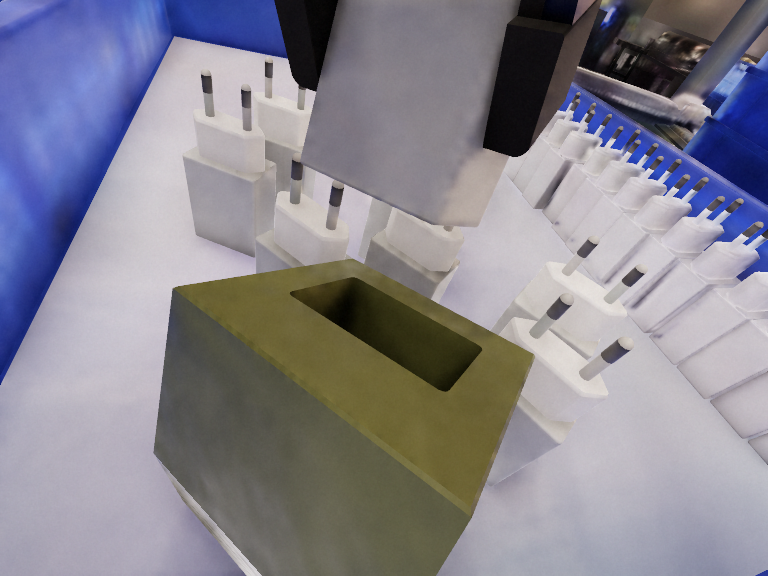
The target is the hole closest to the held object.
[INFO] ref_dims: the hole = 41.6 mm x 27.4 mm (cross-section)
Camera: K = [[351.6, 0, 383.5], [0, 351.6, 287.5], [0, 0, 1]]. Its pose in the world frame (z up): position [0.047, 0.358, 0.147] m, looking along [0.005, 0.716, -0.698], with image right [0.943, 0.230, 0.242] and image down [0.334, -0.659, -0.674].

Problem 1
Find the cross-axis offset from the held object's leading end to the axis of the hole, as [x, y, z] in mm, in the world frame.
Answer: [9.8, -3.8, 1.6]

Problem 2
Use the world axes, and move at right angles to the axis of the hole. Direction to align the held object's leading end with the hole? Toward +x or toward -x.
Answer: +x

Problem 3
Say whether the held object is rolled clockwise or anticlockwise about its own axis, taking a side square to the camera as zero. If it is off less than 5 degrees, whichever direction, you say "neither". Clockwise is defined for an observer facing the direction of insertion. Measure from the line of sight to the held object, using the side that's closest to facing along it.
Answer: clockwise

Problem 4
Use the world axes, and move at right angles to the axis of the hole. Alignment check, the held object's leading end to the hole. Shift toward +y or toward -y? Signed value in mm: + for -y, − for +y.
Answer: 3.8

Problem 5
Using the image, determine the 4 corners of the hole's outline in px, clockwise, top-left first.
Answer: x=286, y=292, x=354, y=276, x=484, y=348, x=445, y=394

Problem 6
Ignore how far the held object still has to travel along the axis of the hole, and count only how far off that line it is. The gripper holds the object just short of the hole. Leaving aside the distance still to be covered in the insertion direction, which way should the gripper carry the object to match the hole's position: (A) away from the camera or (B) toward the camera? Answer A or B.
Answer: B

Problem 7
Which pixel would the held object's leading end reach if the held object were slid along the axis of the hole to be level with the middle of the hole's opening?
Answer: x=354, y=301

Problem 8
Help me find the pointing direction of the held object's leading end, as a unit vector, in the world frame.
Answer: [-0.01, -0.40, -0.92]

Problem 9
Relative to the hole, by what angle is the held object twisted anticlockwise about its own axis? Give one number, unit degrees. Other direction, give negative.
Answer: -5

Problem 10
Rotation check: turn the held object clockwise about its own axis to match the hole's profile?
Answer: no

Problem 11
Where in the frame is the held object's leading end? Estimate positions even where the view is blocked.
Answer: x=388, y=196

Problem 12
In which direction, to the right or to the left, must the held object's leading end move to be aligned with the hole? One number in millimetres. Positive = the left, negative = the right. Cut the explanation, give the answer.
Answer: -9.7

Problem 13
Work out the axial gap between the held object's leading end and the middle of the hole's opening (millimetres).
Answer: 26.9 mm

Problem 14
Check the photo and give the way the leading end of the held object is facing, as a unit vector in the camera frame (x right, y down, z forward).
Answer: [-0.32, 0.88, 0.35]

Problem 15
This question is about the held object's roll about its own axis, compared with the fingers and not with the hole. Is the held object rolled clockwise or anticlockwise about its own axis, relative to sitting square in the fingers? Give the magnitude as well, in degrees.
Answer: clockwise, 8 degrees

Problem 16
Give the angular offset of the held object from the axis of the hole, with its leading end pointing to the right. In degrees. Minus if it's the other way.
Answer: -1

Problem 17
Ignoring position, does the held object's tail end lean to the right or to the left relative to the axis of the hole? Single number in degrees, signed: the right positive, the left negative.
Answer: 1

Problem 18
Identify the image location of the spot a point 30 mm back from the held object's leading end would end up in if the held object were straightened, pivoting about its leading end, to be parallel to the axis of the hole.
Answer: x=438, y=45

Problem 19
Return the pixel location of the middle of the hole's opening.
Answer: x=389, y=321

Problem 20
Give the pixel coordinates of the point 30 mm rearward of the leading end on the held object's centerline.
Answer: x=439, y=45
